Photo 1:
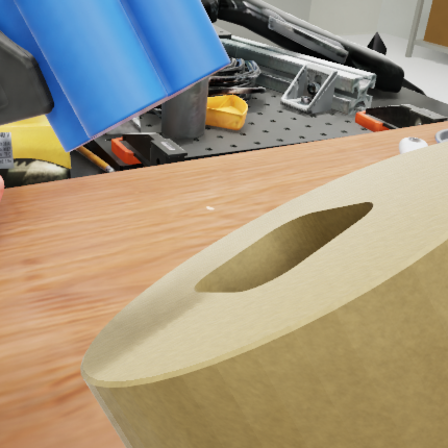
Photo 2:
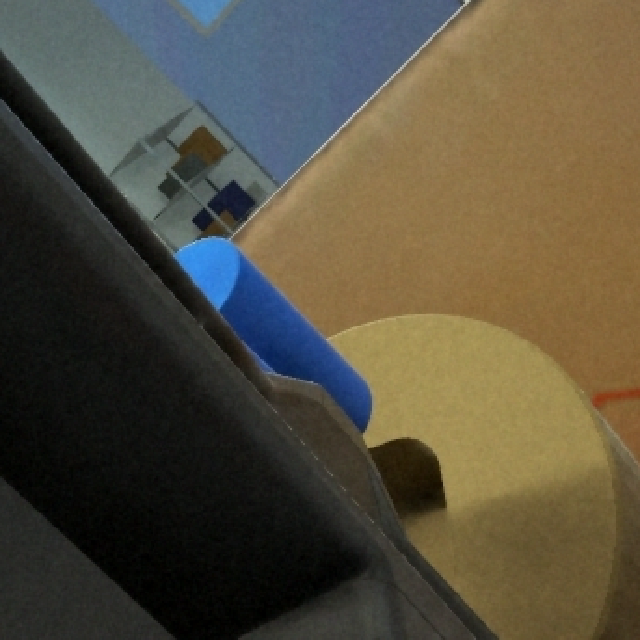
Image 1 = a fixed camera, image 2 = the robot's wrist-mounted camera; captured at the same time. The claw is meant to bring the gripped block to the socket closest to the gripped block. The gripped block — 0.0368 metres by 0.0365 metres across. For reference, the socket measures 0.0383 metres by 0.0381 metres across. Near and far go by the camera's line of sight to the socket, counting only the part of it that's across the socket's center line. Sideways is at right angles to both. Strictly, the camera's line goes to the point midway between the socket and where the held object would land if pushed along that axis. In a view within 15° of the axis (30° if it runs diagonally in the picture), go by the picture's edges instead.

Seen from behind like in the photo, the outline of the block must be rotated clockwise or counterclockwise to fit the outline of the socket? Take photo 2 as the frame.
clockwise
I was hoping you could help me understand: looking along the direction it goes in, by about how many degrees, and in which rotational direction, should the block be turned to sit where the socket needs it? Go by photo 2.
2° clockwise
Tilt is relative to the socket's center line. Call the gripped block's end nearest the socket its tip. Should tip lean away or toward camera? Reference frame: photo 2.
away
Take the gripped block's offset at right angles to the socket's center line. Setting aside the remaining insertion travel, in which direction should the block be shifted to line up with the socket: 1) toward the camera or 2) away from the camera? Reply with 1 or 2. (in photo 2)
2
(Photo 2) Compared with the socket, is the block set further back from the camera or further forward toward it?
Further forward
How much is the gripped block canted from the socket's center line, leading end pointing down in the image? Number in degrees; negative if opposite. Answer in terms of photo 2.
1
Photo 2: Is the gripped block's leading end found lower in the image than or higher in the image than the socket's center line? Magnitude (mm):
0.3 mm lower
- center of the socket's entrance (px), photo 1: [278, 248]
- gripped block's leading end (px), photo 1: [146, 110]
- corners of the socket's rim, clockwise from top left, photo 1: [181, 292], [292, 216], [391, 196], [259, 292]
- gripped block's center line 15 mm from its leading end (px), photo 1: [114, 49]
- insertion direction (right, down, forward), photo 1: [0.49, 0.86, 0.15]
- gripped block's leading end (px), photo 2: [284, 479]
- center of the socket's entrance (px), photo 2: [361, 537]
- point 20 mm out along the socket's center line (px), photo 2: [309, 496]
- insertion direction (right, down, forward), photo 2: [0.56, 0.55, 0.62]
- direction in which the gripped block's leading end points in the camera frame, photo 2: [0.57, 0.58, 0.58]
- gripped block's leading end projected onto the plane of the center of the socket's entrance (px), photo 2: [401, 570]
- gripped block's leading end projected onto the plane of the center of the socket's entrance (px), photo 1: [233, 267]
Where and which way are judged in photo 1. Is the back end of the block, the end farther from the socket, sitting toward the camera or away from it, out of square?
Toward the camera
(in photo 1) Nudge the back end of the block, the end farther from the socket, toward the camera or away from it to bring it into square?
Away from it
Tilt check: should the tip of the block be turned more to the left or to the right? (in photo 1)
right
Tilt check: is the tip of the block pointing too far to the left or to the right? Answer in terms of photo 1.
left
